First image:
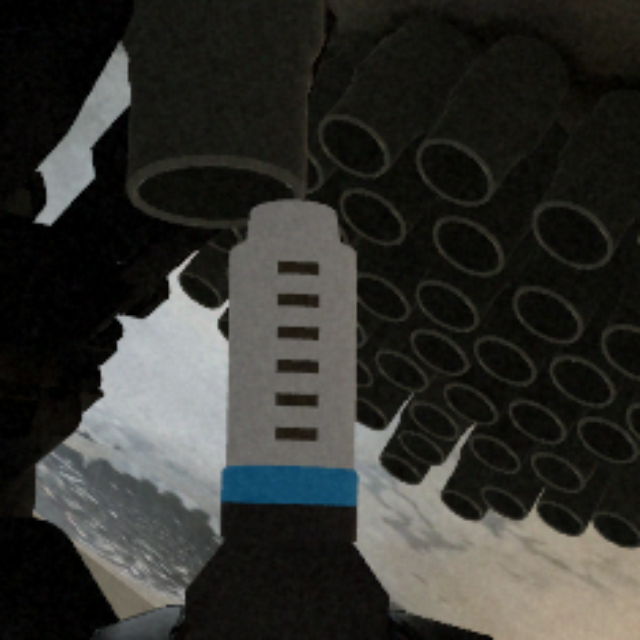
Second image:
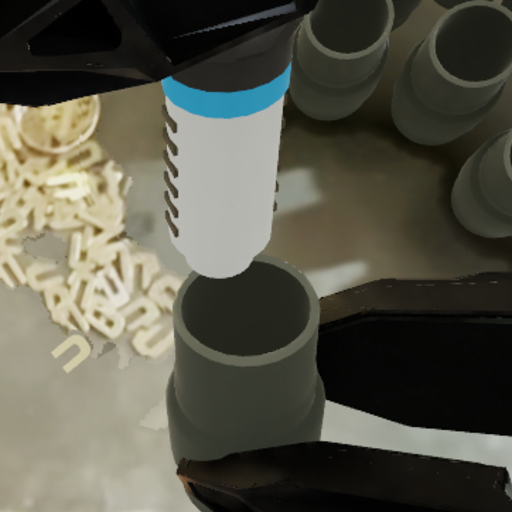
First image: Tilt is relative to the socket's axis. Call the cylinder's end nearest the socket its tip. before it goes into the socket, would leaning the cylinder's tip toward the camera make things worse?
yes
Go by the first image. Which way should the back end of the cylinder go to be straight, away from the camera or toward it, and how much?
Toward the camera, 3.7 degrees.
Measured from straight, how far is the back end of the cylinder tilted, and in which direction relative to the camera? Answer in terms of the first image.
3.7°, away from the camera
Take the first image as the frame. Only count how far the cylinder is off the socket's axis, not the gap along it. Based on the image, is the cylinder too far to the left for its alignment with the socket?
No
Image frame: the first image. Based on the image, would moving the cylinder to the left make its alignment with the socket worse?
No
